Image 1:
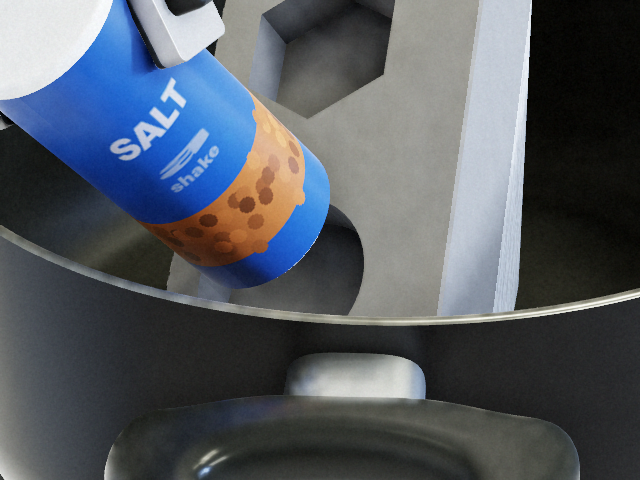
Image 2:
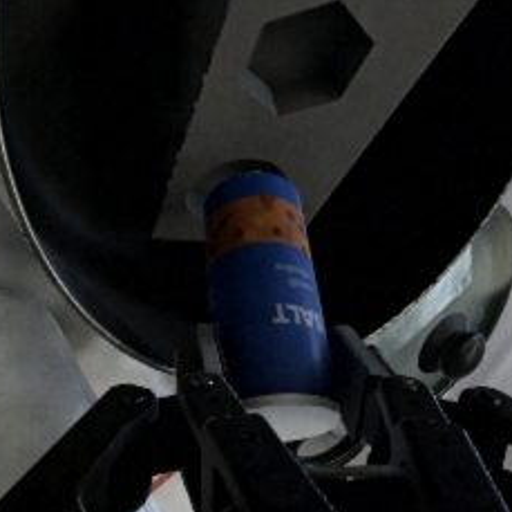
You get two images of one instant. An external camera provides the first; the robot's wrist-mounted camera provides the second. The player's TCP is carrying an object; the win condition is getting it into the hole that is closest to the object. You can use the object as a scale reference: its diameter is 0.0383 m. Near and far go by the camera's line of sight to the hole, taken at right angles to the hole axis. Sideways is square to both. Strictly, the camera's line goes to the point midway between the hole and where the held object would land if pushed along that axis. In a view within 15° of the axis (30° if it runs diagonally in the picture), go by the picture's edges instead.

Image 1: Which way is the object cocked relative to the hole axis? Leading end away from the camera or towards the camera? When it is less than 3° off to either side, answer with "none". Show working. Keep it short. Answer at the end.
Leading end at [261, 217]
50 mm back along its center line: [140, 109]
If it were straight, that would be at [159, 114]
The difference has a component of 18.1 px away from the camera
At about 3.41 px/mm, that's 18.1 / 3.41 = 5.3 mm
Its rear end leans asin(5.3 / 50) = 6° that way, so its leading end points towards the camera
Final answer: Towards
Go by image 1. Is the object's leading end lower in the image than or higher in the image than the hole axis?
Higher
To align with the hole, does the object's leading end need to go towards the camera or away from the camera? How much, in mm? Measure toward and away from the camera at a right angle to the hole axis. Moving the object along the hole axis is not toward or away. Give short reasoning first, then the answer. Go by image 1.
Image 1: leading end at [261, 217], hole at [279, 279]
Image 2: leading end at [250, 205], hole at [237, 195]
Let g be the gap along the axis, d the offset away from image 1's camera, and s the offset downward in image 1
s ≈ -7.5 mm
In image 1 it looks 13.1 mm out along the axis: 0.6 g + 0.8 d + 0.01 s = 13.1
In image 2 it looks 5.2 mm out along the axis: 0.79 g - 0.57 d + 0.23 s = 5.2
Solving: g = 13.4 mm, d = 6.4 mm
Final answer: Towards, 6.4 mm
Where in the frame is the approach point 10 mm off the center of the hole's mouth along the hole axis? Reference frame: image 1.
[260, 261]
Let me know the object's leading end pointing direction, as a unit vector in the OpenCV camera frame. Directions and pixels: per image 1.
[0.50, 0.46, 0.74]
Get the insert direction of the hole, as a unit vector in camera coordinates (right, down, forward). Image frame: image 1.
[0.41, 0.43, 0.80]
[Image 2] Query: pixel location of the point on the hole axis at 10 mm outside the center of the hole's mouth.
[241, 213]
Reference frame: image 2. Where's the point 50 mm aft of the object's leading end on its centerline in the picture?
[264, 313]
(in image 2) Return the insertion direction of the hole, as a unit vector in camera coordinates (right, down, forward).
[-0.12, -0.86, 0.50]
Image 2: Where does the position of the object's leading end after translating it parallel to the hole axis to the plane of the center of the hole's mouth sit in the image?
[245, 179]
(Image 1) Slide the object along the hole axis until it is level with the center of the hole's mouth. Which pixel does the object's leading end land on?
[285, 241]
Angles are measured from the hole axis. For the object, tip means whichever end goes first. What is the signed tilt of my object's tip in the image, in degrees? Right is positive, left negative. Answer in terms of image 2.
4°
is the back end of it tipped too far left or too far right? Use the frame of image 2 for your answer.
left
